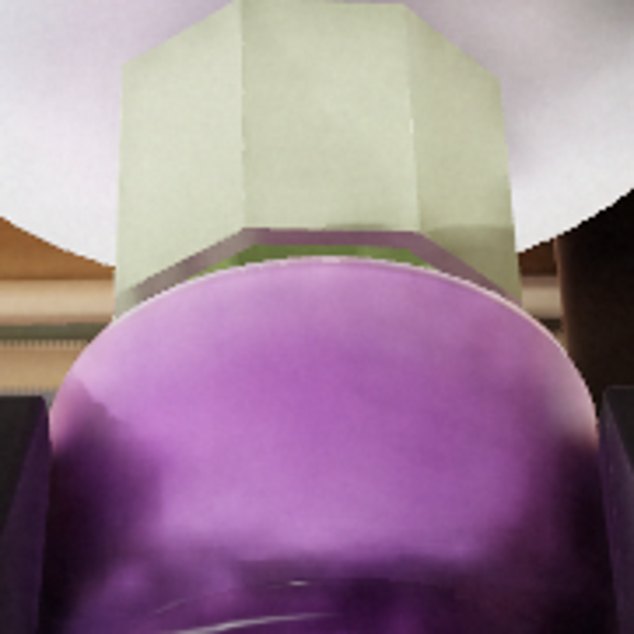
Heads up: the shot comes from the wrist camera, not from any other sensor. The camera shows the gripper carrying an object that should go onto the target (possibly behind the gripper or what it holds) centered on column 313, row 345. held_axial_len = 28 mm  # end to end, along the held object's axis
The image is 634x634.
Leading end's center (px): [320, 429]
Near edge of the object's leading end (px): [315, 245]
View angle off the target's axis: 57°
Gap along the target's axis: 6 mm
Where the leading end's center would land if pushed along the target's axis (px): [317, 328]

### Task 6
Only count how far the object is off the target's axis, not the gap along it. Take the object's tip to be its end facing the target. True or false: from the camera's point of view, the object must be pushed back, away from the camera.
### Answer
True

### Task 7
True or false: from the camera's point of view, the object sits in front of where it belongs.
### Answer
True

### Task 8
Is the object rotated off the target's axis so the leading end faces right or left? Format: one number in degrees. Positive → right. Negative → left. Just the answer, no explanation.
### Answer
0

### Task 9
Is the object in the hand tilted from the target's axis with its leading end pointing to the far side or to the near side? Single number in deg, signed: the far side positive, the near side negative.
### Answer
7

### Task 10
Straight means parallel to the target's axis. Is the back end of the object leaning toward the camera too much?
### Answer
Yes
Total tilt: 7°
